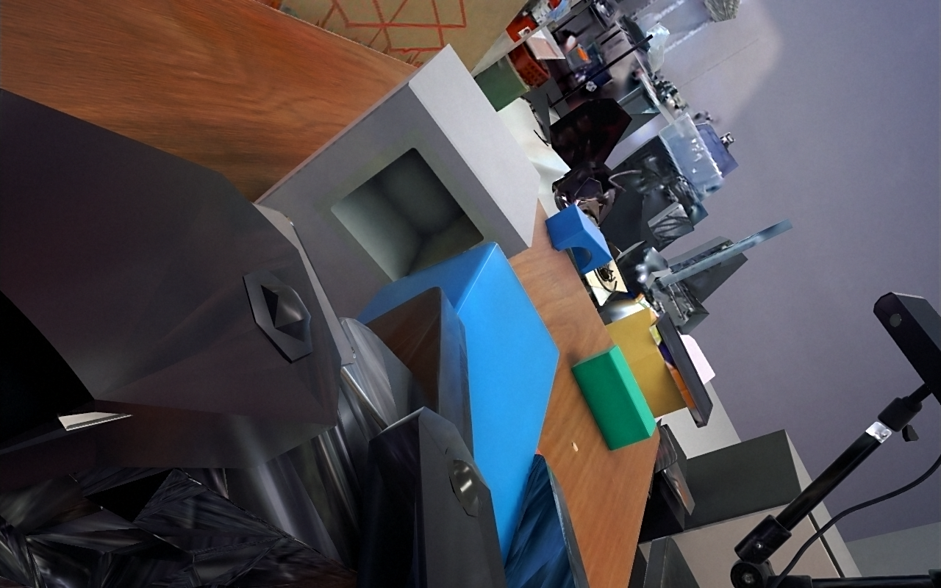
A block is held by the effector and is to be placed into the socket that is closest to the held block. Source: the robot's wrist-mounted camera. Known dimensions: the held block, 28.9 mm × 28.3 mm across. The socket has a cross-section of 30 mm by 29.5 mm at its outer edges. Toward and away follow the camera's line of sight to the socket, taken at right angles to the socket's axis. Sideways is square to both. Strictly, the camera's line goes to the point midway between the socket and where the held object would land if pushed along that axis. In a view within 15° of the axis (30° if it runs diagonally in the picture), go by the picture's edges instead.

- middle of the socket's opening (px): (406, 223)
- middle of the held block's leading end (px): (470, 318)
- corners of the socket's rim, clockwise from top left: (328, 208), (414, 146), (485, 238), (400, 289)
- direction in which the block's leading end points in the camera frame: [0.28, -0.52, 0.81]
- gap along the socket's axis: 35.5 mm
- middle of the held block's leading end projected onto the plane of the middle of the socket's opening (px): (491, 239)
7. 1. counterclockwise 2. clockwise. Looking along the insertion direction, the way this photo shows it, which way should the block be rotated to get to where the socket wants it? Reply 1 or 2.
1
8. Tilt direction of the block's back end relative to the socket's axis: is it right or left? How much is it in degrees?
left, 7°
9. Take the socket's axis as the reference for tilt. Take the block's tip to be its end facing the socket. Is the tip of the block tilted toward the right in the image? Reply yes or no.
yes
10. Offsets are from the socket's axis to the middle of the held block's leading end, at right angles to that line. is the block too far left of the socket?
no
